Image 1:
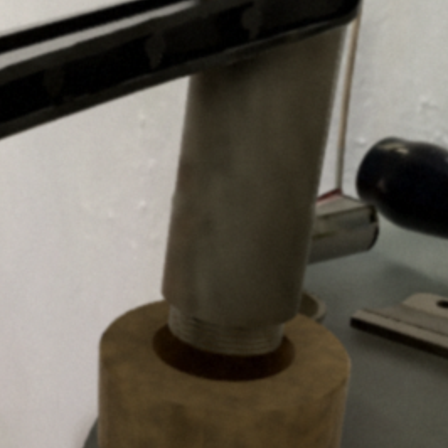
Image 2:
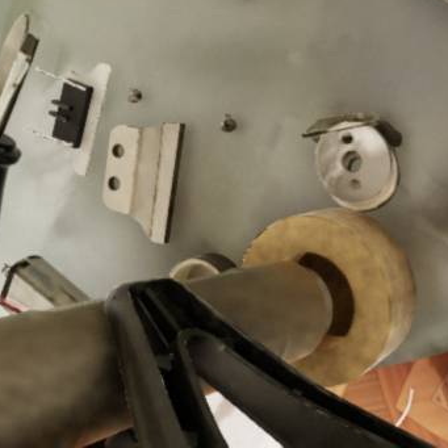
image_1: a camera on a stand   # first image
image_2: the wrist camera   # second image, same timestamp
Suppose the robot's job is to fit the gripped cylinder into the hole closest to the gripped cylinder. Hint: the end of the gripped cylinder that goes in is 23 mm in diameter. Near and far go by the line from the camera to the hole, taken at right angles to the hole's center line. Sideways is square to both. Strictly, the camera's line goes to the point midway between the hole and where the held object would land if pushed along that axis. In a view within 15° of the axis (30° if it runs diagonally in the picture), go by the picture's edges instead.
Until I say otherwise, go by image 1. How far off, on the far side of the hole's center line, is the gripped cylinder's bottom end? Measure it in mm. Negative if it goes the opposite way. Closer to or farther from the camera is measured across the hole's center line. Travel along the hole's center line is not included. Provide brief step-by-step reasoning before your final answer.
Image 1: leading end at (224, 333), hole at (223, 345)
Image 2: leading end at (299, 304), hole at (308, 301)
Let g be the gap along the axis, d the offset away from image 1's camera, and s the offset to the right in image 1
s ≈ 0.0 mm
In image 1 it looks 2.0 mm out along the axis: 0.89 g + 0.46 d = 2.0
In image 2 it looks 2.3 mm out along the axis: 0.5 g + 0.86 d - 0.08 s = 2.3
Solving: g = 1.2 mm, d = 2.0 mm
Answer: 2.0
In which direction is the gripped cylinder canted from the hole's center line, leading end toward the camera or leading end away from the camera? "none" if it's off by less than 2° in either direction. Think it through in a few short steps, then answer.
If it were straight, the gripped cylinder would be seen about 64° from end-on
It's seen about 68° from end-on
Its back end leans 68 - 64 = 4° away from the camera, so its leading end points toward the camera
Answer: toward
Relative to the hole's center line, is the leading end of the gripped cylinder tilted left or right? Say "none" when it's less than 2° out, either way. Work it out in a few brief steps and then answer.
Leading end at (224, 333)
30 mm back along its center line: (250, 158)
If it were straight, that would be at (236, 160)
The difference has a component of 13.6 px right
At about 6.41 px/mm, that's 13.6 / 6.41 = 2.1 mm
Its back end leans asin(2.1 / 30) = 4° that way, so its leading end points left
Answer: left
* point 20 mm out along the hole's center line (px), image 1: (231, 232)
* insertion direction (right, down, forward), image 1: [-0.03, 0.94, 0.35]
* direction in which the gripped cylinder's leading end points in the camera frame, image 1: [-0.11, 0.95, 0.28]
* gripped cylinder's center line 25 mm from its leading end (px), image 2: (235, 324)
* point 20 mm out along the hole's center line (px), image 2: (267, 320)
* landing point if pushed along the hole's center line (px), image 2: (302, 303)
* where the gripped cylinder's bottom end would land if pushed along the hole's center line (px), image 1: (223, 340)
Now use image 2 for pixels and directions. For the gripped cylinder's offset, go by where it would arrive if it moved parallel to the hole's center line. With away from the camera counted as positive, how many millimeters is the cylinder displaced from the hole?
1.9 mm
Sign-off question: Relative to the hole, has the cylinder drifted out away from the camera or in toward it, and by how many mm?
Out away from the camera, 1.9 mm
